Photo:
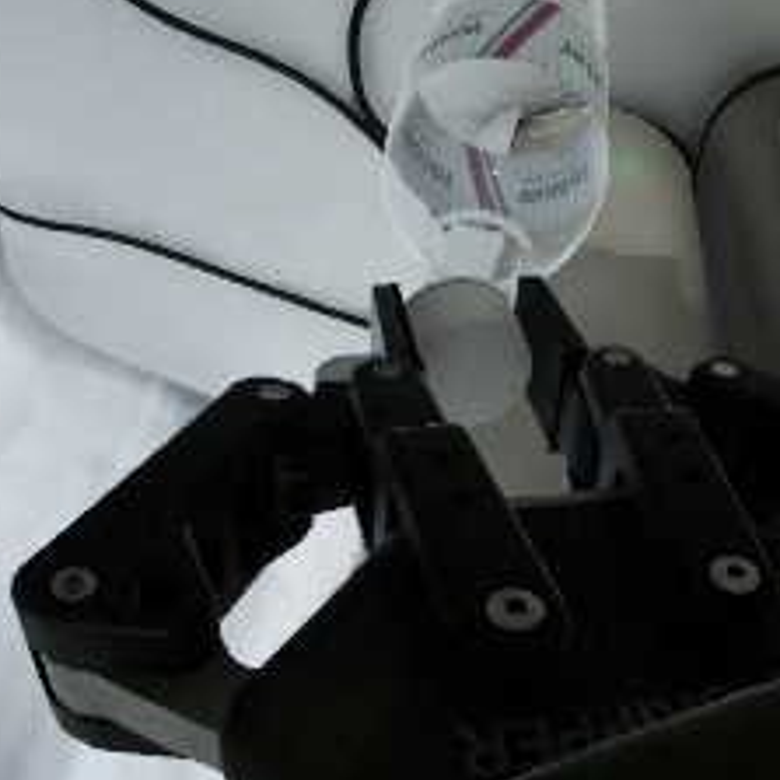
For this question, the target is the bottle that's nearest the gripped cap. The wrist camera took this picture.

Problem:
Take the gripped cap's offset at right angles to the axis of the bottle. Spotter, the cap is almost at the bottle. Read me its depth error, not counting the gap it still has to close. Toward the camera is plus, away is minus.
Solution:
+2.8 mm
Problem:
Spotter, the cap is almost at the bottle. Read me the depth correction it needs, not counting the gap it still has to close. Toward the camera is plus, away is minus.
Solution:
-2.8 mm
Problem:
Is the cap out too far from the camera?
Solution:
No
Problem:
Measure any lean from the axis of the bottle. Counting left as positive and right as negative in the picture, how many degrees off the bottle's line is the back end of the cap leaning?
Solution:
-17.0°
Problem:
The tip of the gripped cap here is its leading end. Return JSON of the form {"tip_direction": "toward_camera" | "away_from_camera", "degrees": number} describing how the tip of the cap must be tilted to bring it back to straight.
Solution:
{"tip_direction": "toward_camera", "degrees": 21.7}
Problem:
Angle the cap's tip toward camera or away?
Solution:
toward
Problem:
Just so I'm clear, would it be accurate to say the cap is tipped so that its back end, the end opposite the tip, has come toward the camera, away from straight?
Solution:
Yes
